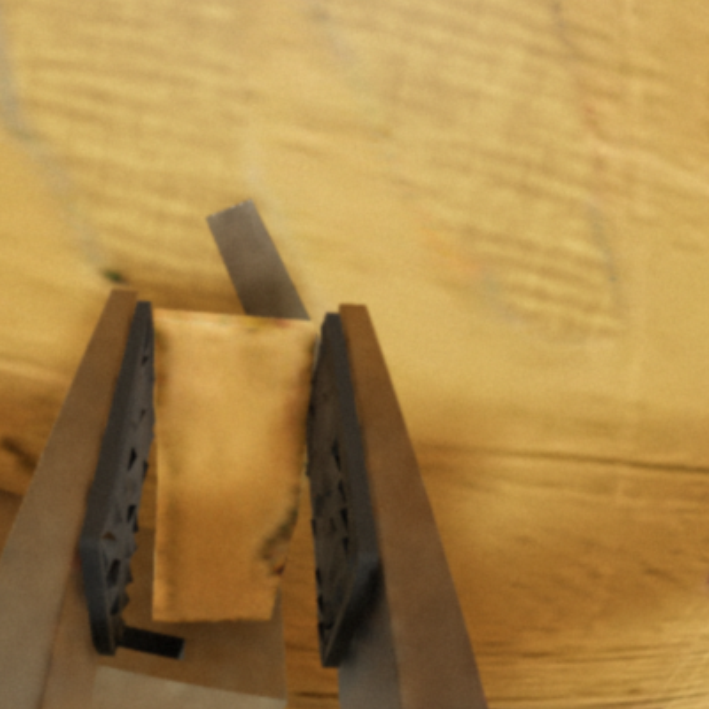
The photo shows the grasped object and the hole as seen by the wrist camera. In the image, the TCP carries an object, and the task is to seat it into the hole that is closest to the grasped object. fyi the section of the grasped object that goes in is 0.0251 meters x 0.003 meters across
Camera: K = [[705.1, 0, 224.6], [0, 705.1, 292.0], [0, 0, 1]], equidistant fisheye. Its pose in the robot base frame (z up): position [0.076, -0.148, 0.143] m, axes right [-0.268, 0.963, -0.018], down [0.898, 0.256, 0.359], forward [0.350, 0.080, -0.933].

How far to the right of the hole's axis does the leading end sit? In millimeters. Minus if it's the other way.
17.0

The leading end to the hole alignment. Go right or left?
Left

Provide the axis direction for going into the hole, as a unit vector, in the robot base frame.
[1.00, 0.00, 0.00]

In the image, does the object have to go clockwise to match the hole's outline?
Yes.

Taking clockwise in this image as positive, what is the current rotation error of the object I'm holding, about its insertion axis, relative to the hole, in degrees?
-7°

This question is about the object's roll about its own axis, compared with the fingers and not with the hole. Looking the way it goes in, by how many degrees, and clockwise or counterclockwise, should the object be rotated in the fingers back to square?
It should be rotated 7° clockwise back to square.

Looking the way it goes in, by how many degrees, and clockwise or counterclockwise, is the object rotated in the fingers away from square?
It's rotated 7° counterclockwise away from square.

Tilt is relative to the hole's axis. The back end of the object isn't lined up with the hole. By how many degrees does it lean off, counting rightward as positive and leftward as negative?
-10°

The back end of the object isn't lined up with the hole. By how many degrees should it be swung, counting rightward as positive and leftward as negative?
+10°

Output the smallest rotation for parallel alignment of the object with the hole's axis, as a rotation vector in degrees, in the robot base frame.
[0, -9, -11]

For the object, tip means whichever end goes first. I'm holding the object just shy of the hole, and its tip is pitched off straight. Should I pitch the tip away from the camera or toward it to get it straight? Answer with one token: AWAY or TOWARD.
TOWARD

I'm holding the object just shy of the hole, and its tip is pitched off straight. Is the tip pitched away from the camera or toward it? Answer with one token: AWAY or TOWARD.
AWAY

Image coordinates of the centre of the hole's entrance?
[121, 635]

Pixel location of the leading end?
[211, 617]

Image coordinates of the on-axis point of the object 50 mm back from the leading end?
[228, 448]

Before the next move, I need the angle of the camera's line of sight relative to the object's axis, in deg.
33°

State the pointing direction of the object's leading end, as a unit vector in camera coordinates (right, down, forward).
[-0.07, 0.86, 0.50]

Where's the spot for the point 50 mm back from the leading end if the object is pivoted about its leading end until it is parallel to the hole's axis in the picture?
[286, 428]

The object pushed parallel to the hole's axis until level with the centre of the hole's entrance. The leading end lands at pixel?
[197, 652]
